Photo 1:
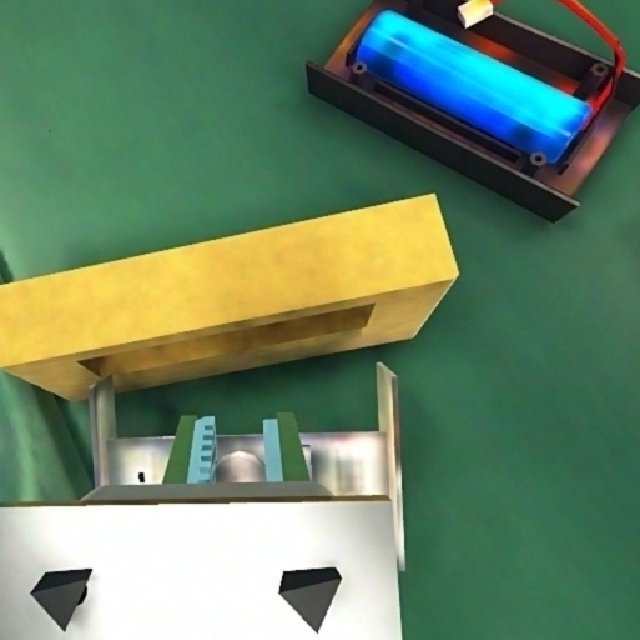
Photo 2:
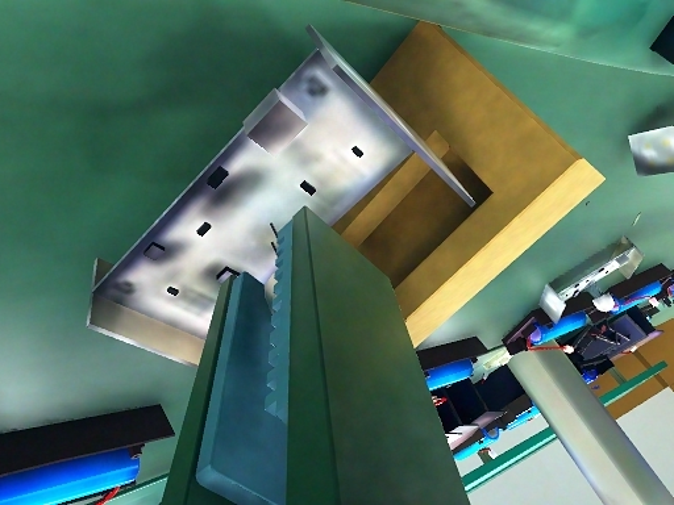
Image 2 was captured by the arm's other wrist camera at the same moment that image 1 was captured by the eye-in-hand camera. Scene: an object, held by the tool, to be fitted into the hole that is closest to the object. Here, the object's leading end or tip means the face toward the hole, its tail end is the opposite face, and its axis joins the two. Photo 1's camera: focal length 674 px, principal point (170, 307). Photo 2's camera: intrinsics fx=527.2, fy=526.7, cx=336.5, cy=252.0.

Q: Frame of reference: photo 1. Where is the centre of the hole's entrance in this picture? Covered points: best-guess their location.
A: (226, 343)
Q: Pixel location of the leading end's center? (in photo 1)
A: (239, 374)
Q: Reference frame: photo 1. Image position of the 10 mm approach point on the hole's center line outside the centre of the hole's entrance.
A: (233, 383)
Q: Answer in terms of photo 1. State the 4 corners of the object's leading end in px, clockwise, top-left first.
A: (88, 387), (107, 373), (381, 362), (397, 376)
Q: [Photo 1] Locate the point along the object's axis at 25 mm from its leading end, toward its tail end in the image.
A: (245, 477)
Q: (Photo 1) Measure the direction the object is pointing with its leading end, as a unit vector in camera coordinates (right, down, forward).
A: [-0.06, -1.00, -0.06]
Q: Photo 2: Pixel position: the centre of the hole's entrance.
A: (363, 263)
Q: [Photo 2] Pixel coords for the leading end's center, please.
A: (343, 275)
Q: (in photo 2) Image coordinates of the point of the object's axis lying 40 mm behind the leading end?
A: (209, 189)
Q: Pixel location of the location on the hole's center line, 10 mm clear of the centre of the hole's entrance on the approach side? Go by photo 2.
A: (339, 260)
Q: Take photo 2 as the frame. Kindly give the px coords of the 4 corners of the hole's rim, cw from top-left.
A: (435, 129), (493, 192), (300, 380), (266, 316)
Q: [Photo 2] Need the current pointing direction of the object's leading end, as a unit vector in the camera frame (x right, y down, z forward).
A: [0.66, 0.44, 0.61]
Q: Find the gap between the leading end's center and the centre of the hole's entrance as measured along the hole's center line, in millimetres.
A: 9 mm
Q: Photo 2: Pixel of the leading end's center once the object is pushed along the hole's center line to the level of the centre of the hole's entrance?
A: (364, 277)
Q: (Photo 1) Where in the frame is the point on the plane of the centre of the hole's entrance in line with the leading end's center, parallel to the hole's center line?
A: (232, 339)
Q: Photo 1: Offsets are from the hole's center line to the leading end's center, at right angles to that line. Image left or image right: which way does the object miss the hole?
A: Image right
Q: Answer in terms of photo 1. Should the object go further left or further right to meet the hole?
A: left
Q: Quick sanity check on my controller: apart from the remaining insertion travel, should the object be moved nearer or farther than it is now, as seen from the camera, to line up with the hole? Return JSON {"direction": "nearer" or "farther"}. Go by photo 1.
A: {"direction": "farther"}
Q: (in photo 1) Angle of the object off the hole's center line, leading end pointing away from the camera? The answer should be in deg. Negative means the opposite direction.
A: -20.8
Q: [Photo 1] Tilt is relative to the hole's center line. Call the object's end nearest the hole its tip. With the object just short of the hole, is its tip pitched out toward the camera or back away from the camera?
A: Out toward the camera
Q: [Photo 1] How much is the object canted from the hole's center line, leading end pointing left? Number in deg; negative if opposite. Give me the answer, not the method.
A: -7.2
